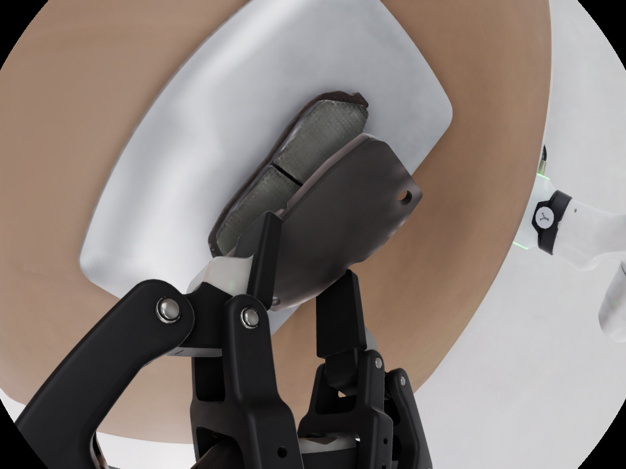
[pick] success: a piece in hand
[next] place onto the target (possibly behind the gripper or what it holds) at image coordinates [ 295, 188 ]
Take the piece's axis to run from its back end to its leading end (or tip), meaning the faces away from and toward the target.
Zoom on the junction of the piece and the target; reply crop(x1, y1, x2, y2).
crop(120, 20, 440, 340)
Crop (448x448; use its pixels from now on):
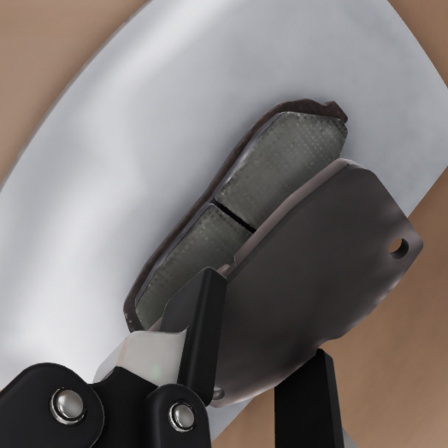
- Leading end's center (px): (258,276)
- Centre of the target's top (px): (246,236)
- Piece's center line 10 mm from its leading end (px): (262,294)
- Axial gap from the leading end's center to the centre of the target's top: 11.5 mm
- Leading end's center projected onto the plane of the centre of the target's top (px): (247,264)
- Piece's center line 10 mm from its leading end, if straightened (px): (269,289)
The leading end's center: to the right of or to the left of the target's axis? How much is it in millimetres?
Right, 0.2 mm
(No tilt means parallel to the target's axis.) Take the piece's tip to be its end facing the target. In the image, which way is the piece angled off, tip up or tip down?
Tip up
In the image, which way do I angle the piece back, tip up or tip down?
Tip down
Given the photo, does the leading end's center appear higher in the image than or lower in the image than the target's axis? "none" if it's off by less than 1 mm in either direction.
Lower
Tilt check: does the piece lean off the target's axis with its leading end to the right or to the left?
Right
